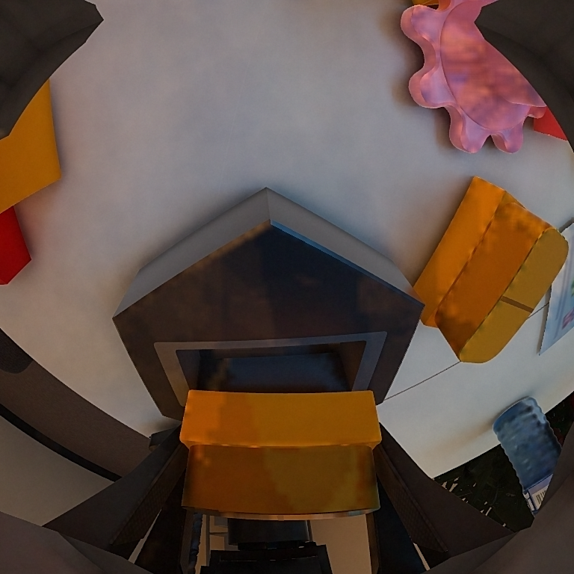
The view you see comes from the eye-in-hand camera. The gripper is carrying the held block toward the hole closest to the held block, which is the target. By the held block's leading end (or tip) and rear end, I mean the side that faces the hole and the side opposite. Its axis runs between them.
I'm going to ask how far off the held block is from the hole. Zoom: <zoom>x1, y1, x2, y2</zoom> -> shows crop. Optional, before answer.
<zoom>130, 264, 440, 574</zoom>
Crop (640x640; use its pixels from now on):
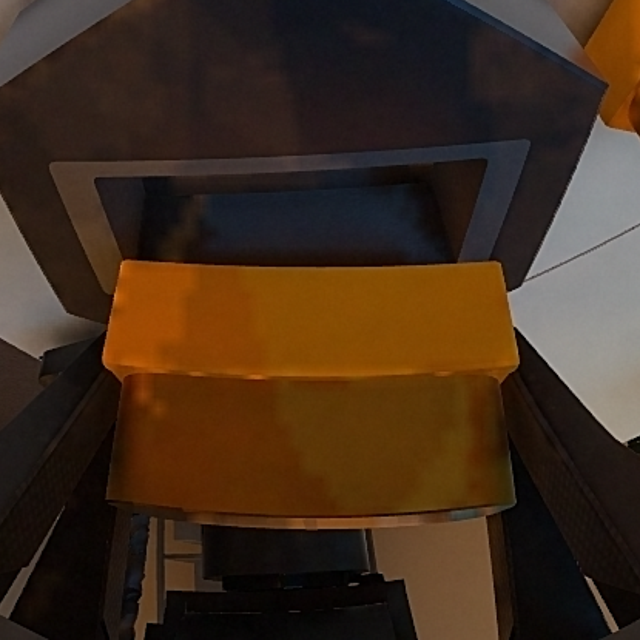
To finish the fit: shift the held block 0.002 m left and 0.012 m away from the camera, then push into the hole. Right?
No. That move goes the wrong way. Swing the held block's rear end 5° right and 5° towards the camera, pivoting on its leading end. Shift the held block 0.002 m left and 0.012 m towards the camera. Then guide it straight in.
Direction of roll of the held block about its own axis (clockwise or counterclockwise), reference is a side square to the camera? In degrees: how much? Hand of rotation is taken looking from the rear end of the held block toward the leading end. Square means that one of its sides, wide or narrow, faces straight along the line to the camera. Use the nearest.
Counterclockwise, 1°
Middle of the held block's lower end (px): (311, 306)
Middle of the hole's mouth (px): (294, 233)
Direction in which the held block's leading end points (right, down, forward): [-0.01, -0.64, 0.77]
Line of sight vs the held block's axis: 65°
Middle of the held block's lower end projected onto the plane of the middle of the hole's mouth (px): (307, 270)
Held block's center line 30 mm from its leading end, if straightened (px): (328, 465)
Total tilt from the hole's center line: 7°
